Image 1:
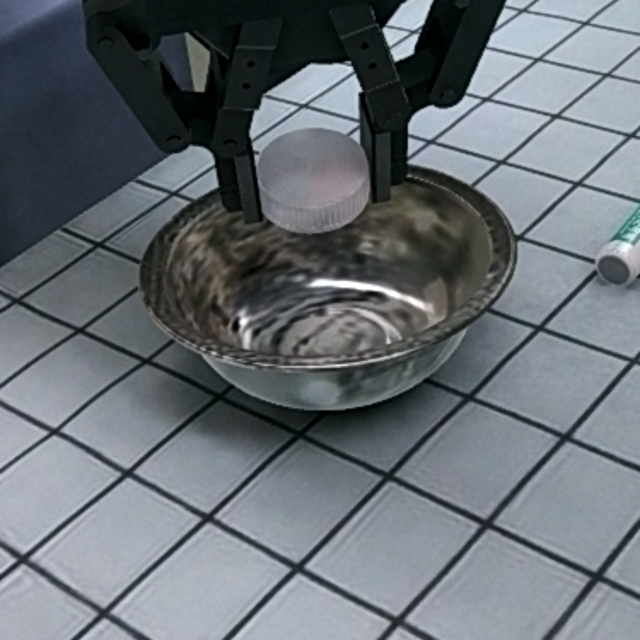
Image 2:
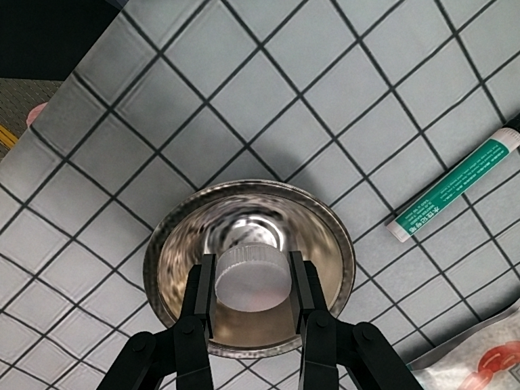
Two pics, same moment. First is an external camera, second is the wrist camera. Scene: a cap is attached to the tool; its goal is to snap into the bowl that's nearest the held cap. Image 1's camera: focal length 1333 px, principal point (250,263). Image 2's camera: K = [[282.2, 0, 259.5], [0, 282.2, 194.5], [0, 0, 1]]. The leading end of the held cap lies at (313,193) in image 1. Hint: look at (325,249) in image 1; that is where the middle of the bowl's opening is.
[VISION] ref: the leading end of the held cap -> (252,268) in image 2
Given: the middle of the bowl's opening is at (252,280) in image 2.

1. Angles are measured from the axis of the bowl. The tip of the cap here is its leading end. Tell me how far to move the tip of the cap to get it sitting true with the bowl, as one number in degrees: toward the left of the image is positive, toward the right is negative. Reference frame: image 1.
-2°
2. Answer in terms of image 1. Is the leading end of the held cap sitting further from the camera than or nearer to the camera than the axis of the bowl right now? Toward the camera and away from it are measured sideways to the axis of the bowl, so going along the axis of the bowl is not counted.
further
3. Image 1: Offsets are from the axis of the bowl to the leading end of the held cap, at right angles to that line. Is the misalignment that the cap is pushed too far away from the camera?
Yes
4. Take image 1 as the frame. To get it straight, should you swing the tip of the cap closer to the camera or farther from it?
closer
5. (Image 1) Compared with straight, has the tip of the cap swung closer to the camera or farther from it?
farther
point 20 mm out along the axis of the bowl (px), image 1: (320,202)
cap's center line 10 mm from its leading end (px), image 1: (311,173)
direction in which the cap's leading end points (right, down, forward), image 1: [0.09, 0.68, 0.73]
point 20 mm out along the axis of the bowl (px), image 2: (254,302)
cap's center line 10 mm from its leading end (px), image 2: (253,282)
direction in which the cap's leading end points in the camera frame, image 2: [-0.06, -0.56, 0.83]
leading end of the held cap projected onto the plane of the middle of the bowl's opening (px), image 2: (251,255)
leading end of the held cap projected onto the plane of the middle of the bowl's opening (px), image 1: (316,223)
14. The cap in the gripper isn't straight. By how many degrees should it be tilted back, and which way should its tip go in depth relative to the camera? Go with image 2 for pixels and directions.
13°, tip away from the camera
